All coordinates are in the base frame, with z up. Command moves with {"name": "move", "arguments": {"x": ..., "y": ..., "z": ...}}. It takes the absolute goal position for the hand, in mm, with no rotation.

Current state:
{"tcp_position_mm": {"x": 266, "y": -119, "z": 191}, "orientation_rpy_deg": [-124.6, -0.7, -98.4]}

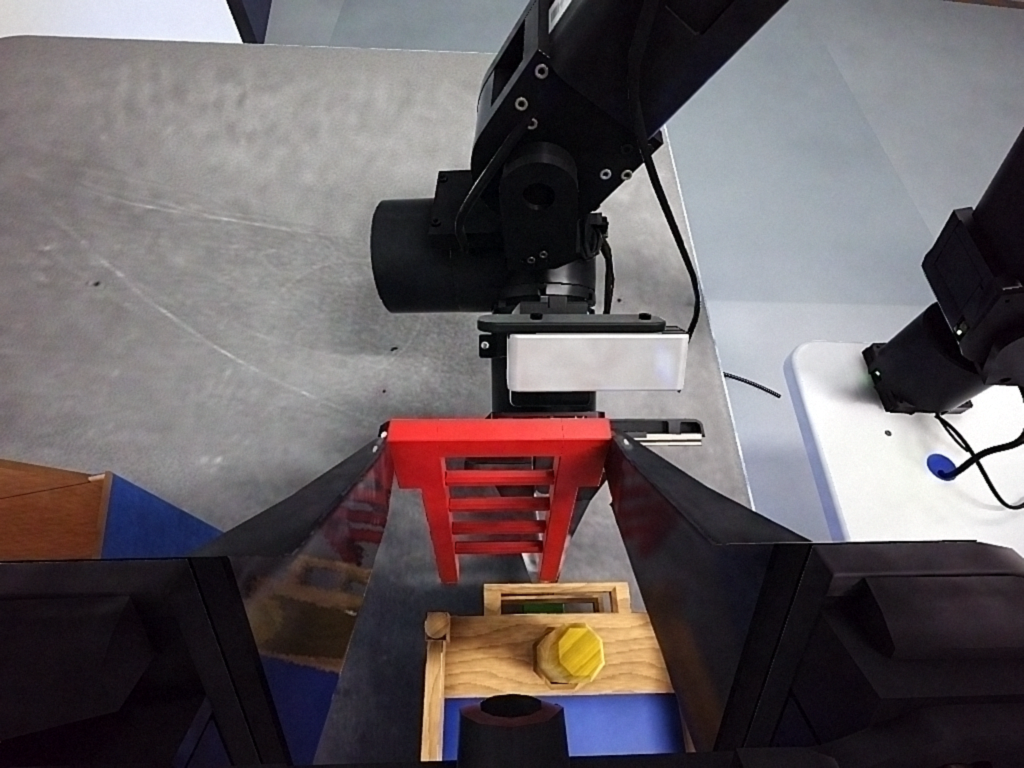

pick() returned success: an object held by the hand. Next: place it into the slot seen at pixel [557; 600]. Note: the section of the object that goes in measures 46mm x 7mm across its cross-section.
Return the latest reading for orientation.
[-124.6, -0.7, -98.4]
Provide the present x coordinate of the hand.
266
